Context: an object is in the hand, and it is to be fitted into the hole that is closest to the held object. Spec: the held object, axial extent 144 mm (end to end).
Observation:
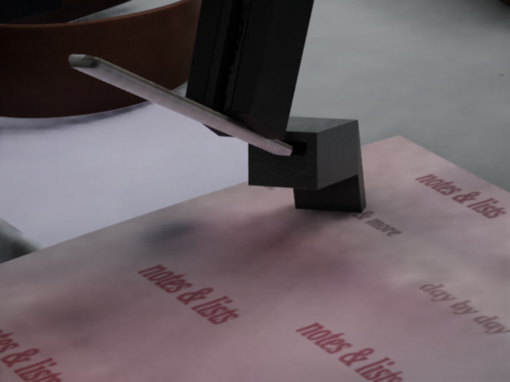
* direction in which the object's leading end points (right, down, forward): [0.40, 0.15, 0.90]
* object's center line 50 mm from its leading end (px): [222, 123]
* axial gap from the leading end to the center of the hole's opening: 6.4 mm
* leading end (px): [284, 150]

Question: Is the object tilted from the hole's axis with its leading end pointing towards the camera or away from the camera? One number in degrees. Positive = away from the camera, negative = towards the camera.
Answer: 5

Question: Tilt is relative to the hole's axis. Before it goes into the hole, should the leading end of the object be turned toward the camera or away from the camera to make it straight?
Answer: toward
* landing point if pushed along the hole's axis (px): [292, 148]

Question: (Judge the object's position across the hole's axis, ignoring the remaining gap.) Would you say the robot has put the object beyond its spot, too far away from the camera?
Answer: Yes
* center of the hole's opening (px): [294, 147]
